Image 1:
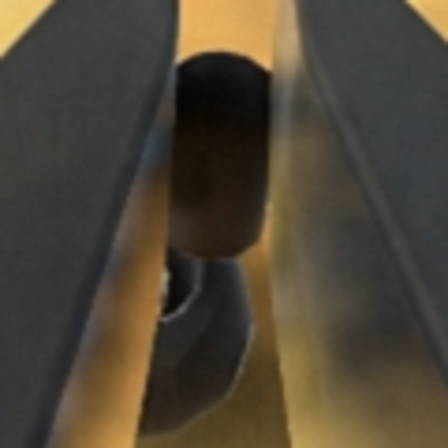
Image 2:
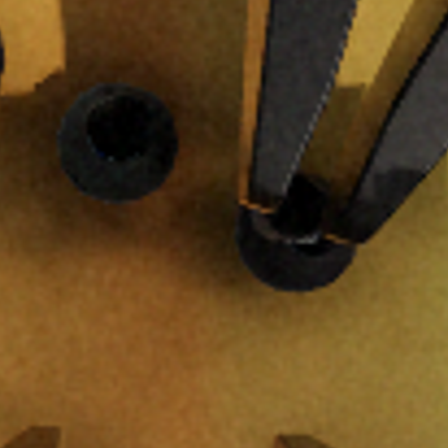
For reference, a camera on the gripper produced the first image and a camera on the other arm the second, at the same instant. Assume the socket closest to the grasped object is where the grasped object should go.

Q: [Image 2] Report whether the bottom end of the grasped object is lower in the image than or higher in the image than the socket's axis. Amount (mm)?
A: Higher, 0.5 mm
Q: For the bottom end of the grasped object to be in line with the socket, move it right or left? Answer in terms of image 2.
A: Right
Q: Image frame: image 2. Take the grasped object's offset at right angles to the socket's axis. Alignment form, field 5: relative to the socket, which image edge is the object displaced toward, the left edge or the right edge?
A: Left edge
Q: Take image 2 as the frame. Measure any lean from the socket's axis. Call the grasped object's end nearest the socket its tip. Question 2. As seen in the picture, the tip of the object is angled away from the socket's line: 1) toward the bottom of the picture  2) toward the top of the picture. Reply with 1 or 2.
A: 2
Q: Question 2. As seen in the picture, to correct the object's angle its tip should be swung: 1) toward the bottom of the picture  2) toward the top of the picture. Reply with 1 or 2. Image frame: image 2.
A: 1
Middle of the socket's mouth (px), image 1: (134, 265)
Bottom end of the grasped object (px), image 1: (209, 223)
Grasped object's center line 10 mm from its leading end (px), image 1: (218, 116)
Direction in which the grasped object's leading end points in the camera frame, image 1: [-0.01, 0.76, 0.65]
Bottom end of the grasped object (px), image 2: (278, 212)
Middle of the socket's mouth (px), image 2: (309, 222)
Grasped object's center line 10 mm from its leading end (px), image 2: (292, 208)
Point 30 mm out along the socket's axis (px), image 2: (389, 164)
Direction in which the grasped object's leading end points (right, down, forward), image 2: [0.03, 0.00, 1.00]
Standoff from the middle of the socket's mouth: 3.7 mm
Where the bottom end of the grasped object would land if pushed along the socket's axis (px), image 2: (271, 218)
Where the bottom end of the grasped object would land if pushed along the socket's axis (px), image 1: (206, 252)
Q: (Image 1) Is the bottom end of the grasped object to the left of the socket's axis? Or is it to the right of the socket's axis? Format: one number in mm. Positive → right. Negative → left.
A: 5.0
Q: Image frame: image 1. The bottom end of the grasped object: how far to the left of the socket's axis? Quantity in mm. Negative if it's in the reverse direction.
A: -5.0
